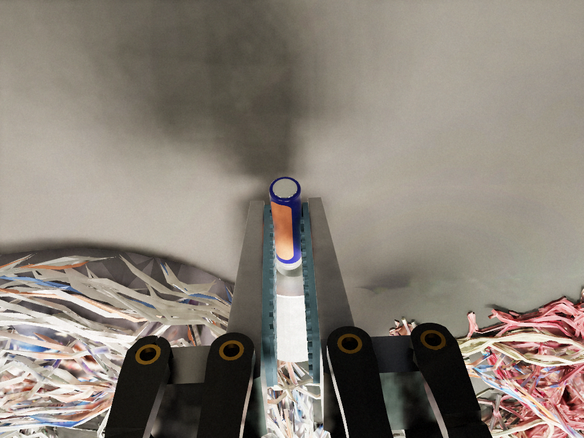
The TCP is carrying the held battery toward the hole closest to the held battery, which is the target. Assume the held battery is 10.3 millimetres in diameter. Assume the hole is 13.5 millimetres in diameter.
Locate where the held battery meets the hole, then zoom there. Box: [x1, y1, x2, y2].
[250, 150, 390, 290]
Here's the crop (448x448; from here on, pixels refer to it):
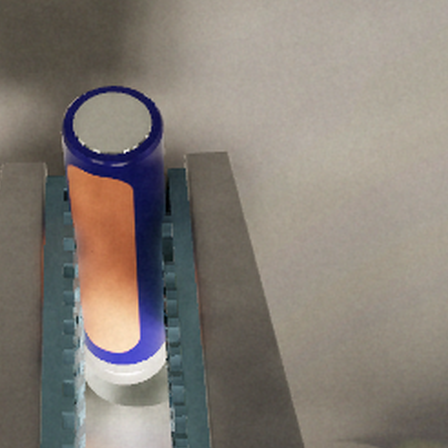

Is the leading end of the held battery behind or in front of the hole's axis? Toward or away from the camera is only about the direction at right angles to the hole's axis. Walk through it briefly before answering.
Leading end at x=125, y=354, hole at x=139, y=368
Gap along the axis ≈ 2.9 mm
Pushed straight in, it lands at x=126, y=372
Its miss has a component of 3.5 px toward the viewer
Scale that way ≈ 5.6 px/mm
Offset = 3.5 / 5.6 = 0.6 mm
=> in front

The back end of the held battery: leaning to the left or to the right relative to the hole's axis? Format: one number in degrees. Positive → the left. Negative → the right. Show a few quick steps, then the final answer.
Leading end at x=125, y=354
30 mm back along its center line: x=117, y=207
If it were straight, that would be at x=119, y=152
The difference has a component of 3.8 px to the left
At about 9.2 px/mm, that's 3.8 / 9.2 = 0.4 mm
Its back end leans asin(0.4 / 30) = 1° that way, so its leading end points to the right
=> 1

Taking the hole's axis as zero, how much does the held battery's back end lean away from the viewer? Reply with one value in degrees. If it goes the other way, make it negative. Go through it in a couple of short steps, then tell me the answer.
Leading end at x=125, y=354
30 mm back along its center line: x=117, y=207
If it were straight, that would be at x=119, y=152
The difference has a component of 46.3 px toward the viewer
At about 5.49 px/mm, that's 46.3 / 5.49 = 8.4 mm
Its back end leans asin(8.4 / 30) = 16° that way, so its leading end points away from the viewer
=> -16
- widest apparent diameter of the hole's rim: 110 px
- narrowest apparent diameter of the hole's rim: 75 px
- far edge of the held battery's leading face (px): x=124, y=319
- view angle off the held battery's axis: 31°
